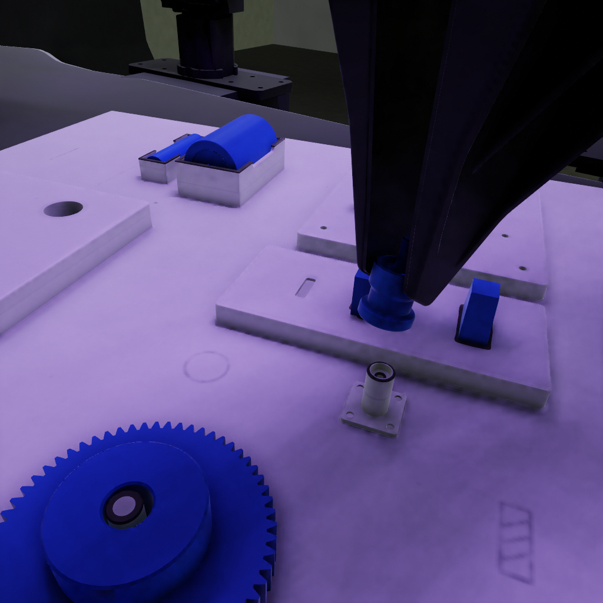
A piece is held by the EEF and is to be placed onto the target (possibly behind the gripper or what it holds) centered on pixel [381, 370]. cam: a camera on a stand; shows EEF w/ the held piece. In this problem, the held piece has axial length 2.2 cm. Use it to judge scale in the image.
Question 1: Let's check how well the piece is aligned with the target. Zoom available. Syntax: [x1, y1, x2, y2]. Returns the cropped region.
[280, 190, 510, 420]
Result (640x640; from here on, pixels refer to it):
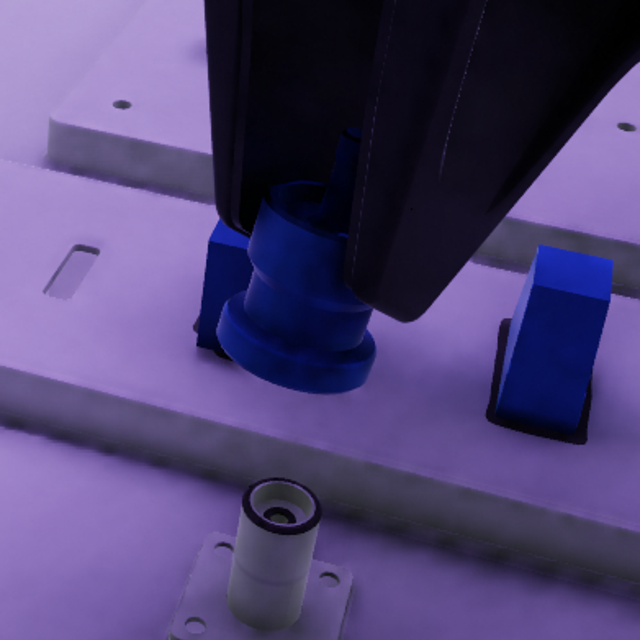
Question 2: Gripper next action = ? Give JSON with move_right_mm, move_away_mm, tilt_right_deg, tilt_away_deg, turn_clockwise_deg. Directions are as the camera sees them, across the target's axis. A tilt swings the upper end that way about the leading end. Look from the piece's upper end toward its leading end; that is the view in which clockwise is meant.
{"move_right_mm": 1.8, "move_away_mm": 3.1, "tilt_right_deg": -7, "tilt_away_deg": -11, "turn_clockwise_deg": 0}
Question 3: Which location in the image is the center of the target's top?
(282, 502)
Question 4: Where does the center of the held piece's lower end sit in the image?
(291, 355)
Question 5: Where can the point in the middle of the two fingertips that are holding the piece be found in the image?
(317, 273)
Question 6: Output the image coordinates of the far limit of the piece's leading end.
(295, 323)
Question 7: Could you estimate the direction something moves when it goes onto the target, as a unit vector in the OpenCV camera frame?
[-0.04, 0.82, 0.58]
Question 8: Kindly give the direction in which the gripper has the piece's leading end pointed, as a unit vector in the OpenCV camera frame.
[-0.21, 0.87, 0.44]
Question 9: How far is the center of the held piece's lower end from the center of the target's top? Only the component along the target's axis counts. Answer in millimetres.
21 mm
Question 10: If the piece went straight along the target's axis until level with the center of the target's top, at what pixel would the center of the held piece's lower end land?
(261, 519)
